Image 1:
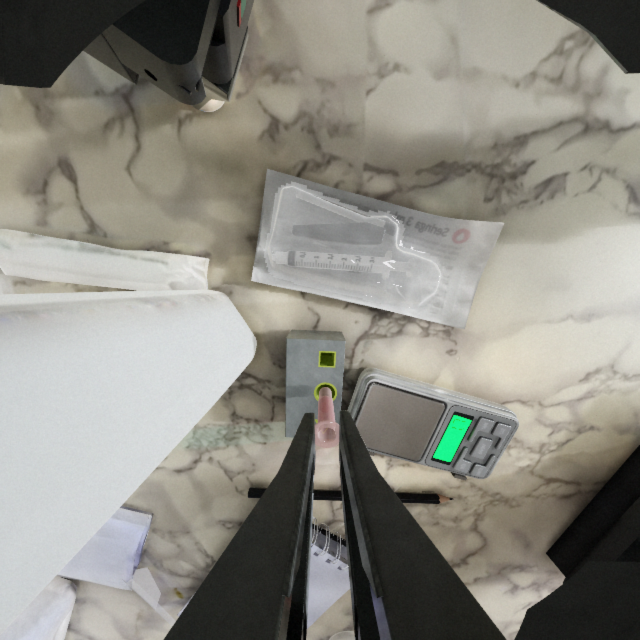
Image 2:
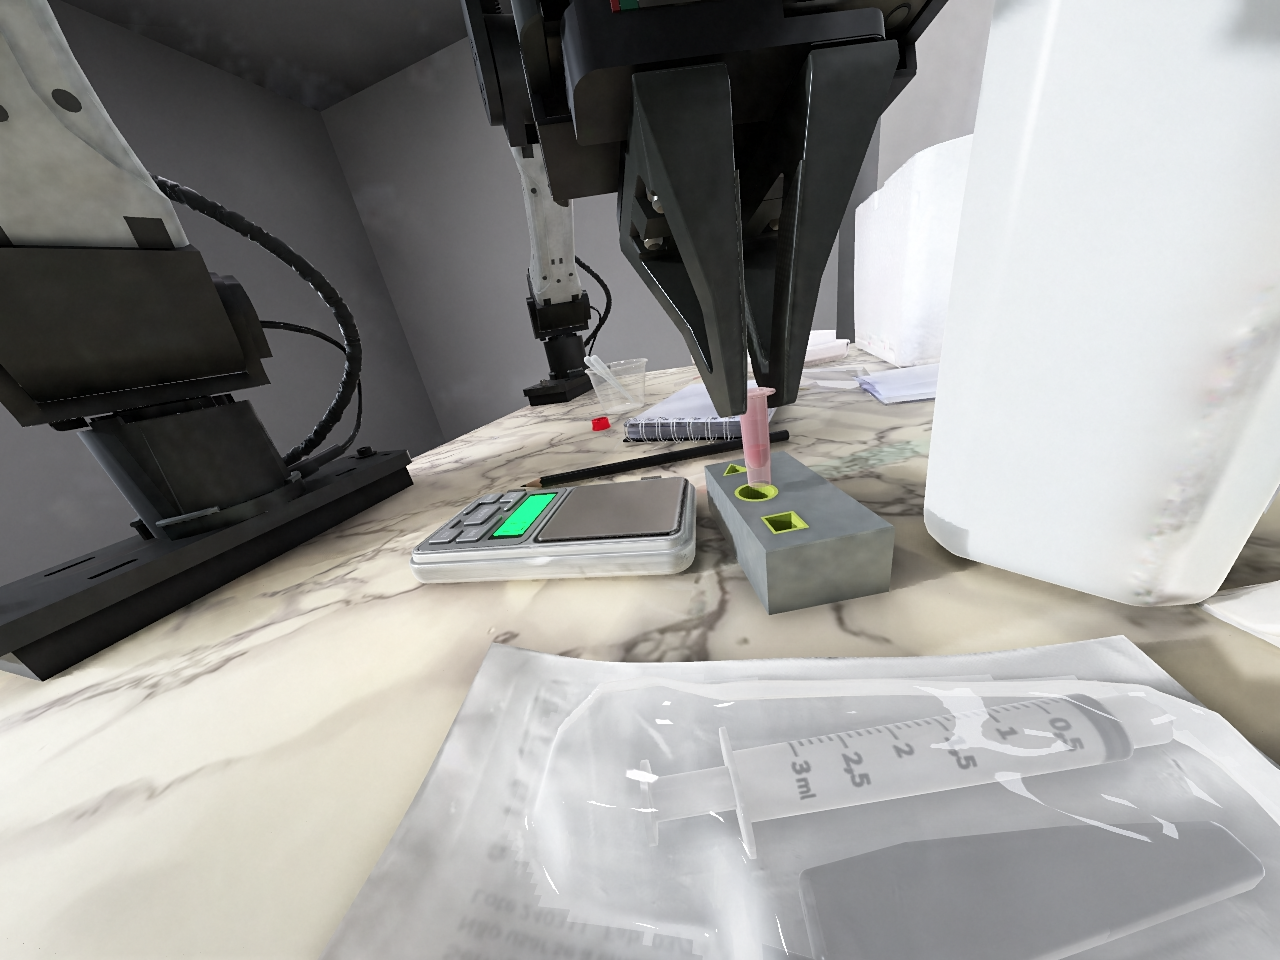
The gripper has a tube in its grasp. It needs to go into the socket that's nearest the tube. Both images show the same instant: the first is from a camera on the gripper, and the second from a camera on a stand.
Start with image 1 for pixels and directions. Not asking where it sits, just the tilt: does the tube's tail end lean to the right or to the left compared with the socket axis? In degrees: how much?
0 degrees
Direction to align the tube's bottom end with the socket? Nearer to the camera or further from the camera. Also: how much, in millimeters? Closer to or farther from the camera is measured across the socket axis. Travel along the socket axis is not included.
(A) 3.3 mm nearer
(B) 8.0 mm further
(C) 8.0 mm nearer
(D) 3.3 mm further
D
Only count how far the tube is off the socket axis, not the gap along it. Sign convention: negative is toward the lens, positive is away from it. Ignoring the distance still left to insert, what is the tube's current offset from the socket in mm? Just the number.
-3.3
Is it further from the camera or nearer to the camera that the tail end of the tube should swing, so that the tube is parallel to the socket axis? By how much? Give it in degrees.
4 degrees nearer
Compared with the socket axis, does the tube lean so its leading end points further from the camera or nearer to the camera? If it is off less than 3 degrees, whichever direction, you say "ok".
nearer
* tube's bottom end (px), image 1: [325, 392]
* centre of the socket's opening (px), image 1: [325, 393]
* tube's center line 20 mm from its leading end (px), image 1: [326, 415]
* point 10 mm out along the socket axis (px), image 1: [325, 402]
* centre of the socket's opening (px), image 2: [756, 491]
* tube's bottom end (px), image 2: [759, 483]
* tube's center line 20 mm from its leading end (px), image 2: [754, 428]
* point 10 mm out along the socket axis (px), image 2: [754, 466]
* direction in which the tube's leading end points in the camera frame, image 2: [0.18, 0.93, 0.31]
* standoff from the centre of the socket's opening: 4.6 mm
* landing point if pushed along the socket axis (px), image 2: [760, 495]
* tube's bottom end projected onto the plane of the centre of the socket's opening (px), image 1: [325, 388]
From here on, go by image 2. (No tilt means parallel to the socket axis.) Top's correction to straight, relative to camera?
4° toward the camera.
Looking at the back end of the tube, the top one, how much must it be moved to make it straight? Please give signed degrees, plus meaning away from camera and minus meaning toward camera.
-4°
